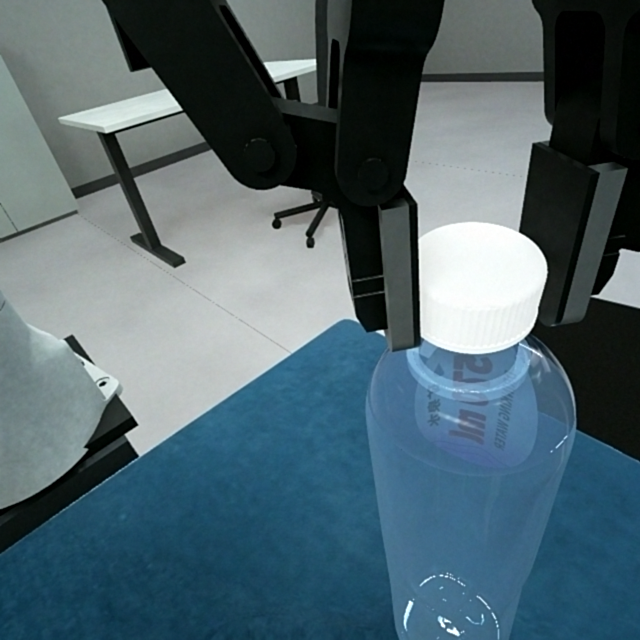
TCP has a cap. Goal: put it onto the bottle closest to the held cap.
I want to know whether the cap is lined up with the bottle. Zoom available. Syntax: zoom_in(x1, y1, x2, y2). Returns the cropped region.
zoom_in(330, 220, 580, 470)
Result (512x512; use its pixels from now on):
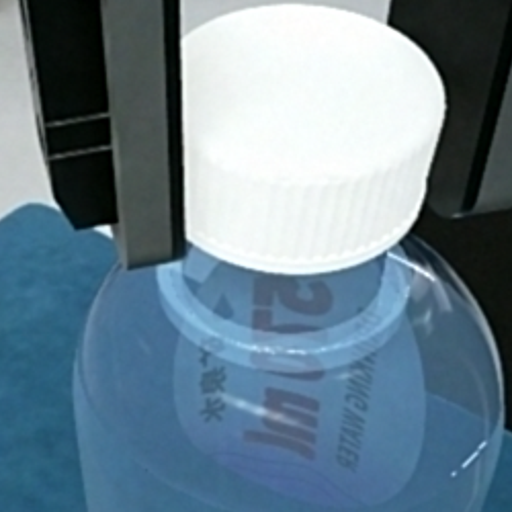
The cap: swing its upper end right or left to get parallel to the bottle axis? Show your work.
Bottom at (280,174)
10 mm back along its center line: (289,112)
If it were straight, that would be at (285,105)
The difference has a component of 4.6 px right
At about 9.09 px/mm, that's 4.6 / 9.09 = 0.5 mm
Its upper end leans asin(0.5 / 10) = 3° that way, so its bottom points left
So: Left
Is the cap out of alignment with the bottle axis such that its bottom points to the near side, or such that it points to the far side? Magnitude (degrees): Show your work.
If it were straight, the cap would be seen about 54° from end-on
It's seen about 45° from end-on
Its upper end leans 54 - 45 = 9° to the near side, so its bottom points to the far side
So: 9° to the far side
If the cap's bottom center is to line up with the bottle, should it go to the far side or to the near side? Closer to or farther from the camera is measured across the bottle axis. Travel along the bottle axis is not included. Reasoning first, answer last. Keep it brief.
Bottom at (280,174), bottle at (278,261)
Gap along the axis ≈ 12.8 mm
Pushed straight on, it lands at (275,251)
Its miss has a component of 10.0 px to the far side
Scale that way ≈ 4.99 px/mm
Offset = 10.0 / 4.99 = 2.0 mm
So: Near side
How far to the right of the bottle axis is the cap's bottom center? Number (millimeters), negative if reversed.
-0.5
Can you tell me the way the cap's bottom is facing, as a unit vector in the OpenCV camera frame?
[0.15, 0.68, 0.72]
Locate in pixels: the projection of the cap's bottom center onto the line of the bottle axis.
(284,183)
